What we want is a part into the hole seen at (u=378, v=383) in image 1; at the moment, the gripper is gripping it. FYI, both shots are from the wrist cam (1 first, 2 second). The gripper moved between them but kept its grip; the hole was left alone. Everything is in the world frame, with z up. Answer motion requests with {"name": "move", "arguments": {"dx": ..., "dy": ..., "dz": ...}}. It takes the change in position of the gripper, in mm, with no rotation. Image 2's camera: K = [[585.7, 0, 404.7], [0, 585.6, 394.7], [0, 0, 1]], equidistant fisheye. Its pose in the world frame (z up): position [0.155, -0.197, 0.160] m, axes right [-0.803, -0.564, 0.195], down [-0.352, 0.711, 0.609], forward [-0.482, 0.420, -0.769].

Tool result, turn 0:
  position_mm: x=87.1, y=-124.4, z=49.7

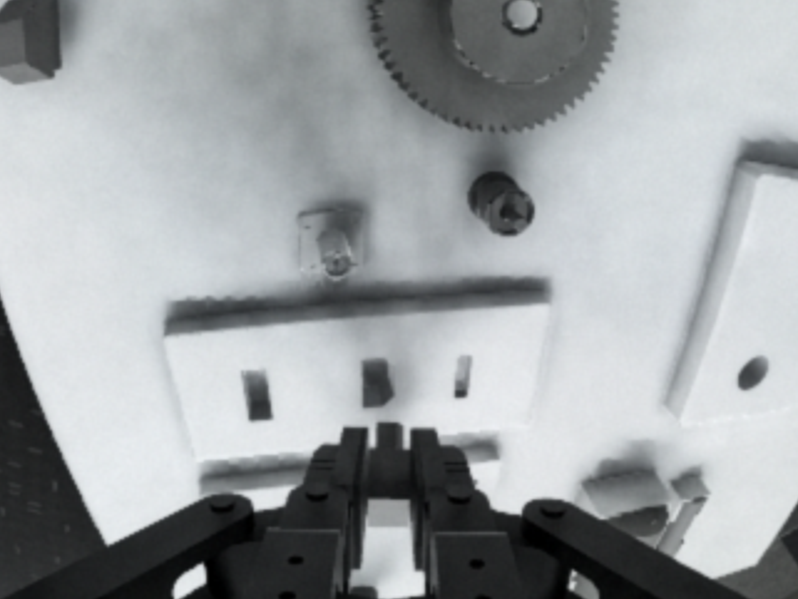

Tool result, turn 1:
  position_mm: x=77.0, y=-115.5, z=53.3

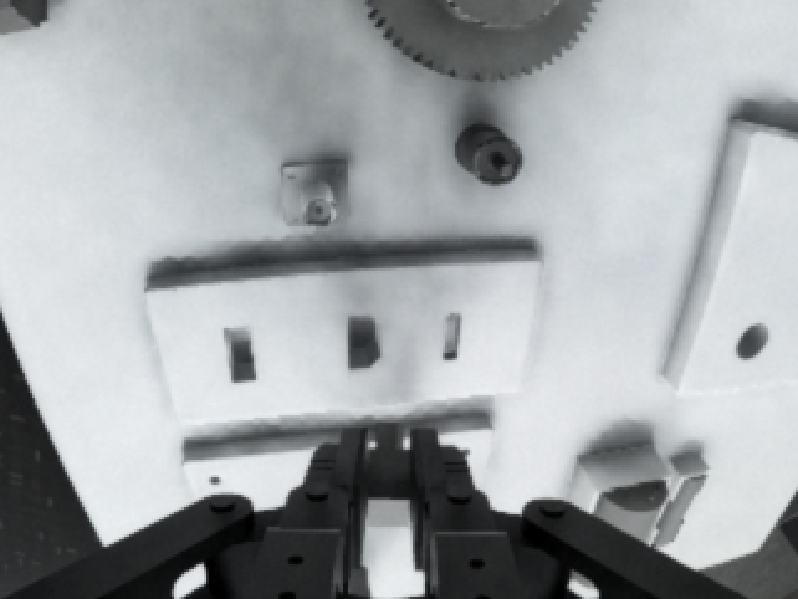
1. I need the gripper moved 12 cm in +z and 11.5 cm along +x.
{"name": "move", "arguments": {"dx": 115.0, "dy": 0.0, "dz": 120.0}}

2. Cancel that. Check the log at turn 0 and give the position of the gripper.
x=87.1, y=-124.4, z=49.7
